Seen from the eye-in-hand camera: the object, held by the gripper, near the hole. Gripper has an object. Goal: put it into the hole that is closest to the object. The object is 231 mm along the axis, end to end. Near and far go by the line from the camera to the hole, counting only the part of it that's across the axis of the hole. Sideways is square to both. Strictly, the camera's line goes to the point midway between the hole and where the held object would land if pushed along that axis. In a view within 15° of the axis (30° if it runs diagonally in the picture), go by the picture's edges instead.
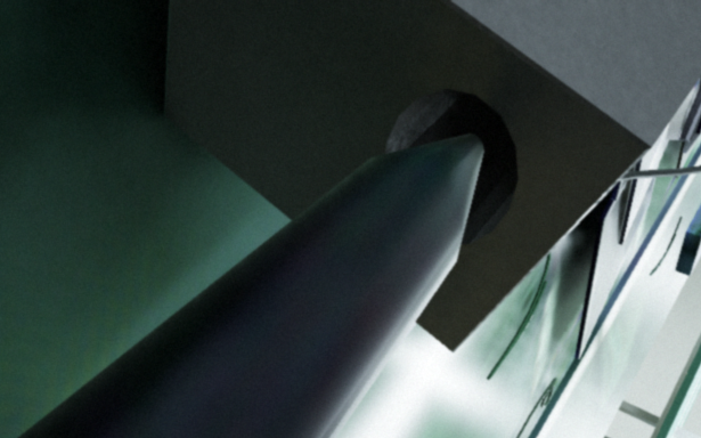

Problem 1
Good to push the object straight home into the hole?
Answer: No. Move the object 0.0140 m further from the camera. Then push it straight in.
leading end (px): [468, 151]
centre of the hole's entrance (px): [445, 174]
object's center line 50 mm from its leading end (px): [262, 376]
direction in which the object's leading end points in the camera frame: [0.59, -0.61, 0.53]
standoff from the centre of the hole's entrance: 0.0053 m
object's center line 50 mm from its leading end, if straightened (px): [261, 371]
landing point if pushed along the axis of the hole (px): [485, 134]
